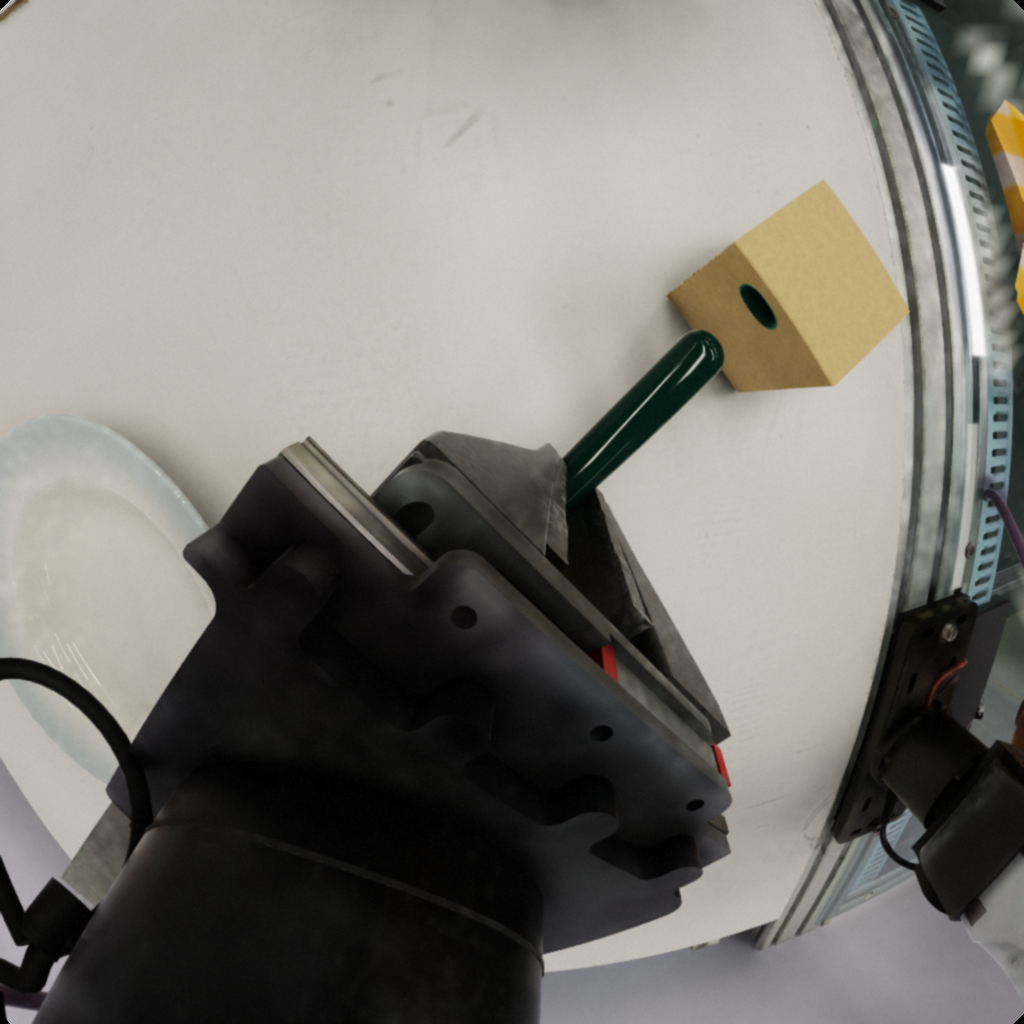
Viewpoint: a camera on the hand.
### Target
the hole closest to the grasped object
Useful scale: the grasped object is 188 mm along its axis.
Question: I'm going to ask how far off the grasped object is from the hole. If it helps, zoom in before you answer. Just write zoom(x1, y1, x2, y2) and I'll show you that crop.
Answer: zoom(620, 200, 870, 450)
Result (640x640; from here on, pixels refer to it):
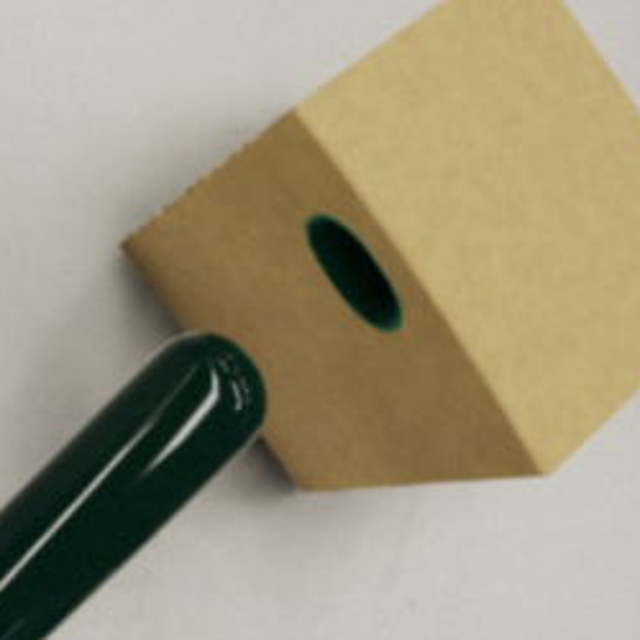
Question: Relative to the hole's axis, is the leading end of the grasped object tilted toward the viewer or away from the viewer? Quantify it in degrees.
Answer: 1° toward
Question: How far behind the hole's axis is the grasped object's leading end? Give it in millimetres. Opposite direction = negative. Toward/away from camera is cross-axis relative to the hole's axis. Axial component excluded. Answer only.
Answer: -3.0
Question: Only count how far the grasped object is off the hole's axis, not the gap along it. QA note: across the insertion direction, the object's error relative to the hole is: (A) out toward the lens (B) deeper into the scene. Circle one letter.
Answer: A
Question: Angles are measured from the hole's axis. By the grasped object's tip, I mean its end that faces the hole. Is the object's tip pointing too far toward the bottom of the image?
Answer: No
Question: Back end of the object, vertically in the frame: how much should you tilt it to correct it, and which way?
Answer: 5°, up
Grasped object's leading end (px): (243, 358)
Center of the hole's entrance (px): (353, 273)
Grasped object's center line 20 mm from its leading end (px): (122, 476)
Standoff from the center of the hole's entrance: 20.0 mm
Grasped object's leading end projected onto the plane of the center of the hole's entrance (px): (361, 263)
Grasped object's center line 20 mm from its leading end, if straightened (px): (112, 463)
